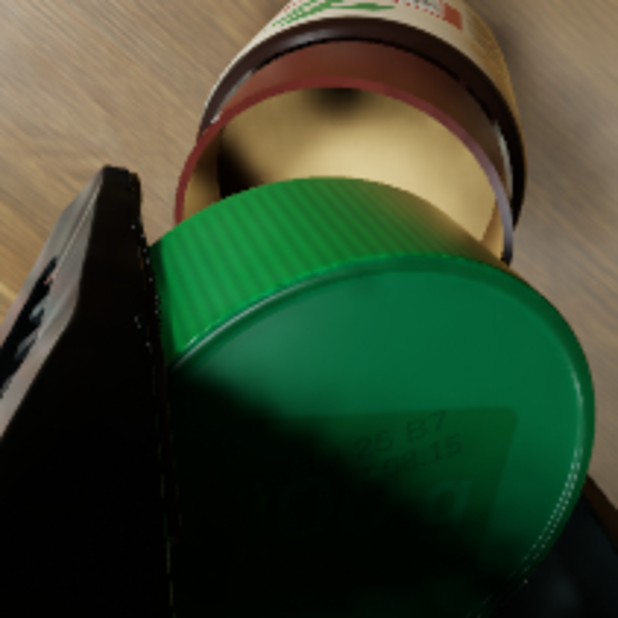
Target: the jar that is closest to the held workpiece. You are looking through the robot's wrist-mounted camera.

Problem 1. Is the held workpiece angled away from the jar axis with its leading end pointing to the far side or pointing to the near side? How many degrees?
10° to the far side

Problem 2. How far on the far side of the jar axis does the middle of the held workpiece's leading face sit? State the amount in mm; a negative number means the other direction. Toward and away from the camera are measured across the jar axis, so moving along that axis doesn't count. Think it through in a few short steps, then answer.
Leading end at (299, 388), jar at (336, 240)
Gap along the axis ≈ 27.1 mm
Pushed straight on, it lands at (325, 291)
Its miss has a component of 51.3 px to the far side
Scale that way ≈ 4.83 px/mm
Offset = 51.3 / 4.83 = 10.6 mm
Answer: +10.6

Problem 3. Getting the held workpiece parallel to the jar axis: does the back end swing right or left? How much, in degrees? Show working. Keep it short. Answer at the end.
Leading end at (299, 388)
20 mm back along its center line: (349, 479)
If it were straight, that would be at (272, 489)
The difference has a component of 72.3 px right
At about 7.96 px/mm, that's 72.3 / 7.96 = 9.1 mm
Its back end leans asin(9.1 / 20) = 27° that way, so its leading end points left
Answer: 27° left

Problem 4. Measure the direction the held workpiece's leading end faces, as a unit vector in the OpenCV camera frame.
[-0.28, -0.35, 0.90]

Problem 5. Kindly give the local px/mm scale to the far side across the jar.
5.0

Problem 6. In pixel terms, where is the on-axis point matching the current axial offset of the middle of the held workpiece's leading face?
(311, 331)
